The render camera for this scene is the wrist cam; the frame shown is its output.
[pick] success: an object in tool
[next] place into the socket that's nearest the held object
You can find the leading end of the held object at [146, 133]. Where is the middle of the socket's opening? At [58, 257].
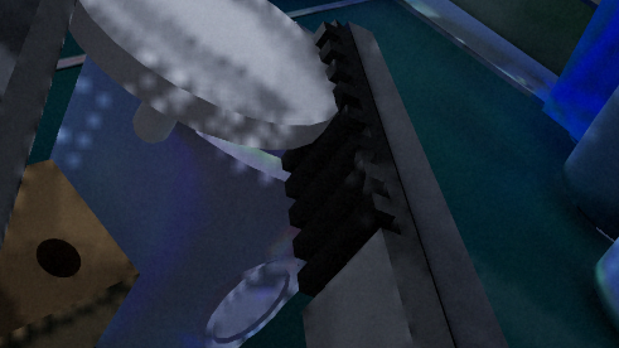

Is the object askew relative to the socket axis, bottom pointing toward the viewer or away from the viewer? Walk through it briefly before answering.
Bottom at [146, 133]
10 mm back along its center line: [184, 67]
If it were straight, that would be at [183, 68]
The difference has a component of 1.4 px away from the viewer
At about 4.3 px/mm, that's 1.4 / 4.3 = 0.3 mm
Its rear end leans asin(0.3 / 10) = 2° that way, so its bottom points toward the viewer
Answer: toward

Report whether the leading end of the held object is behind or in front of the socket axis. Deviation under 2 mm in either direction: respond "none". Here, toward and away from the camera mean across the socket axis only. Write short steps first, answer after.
Bottom at [146, 133], socket at [58, 257]
Gap along the axis ≈ 27.2 mm
Pushed straight in, it lands at [64, 280]
Its miss has a component of 17.6 px toward the viewer
Scale that way ≈ 5.69 px/mm
Offset = 17.6 / 5.69 = 3.1 mm
Answer: in front

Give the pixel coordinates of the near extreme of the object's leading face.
[141, 143]

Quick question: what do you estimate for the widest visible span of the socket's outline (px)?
47

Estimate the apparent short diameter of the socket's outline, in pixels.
36

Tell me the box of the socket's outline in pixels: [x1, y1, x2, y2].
[36, 238, 81, 277]

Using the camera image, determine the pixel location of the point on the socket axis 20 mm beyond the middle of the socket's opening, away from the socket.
[115, 154]
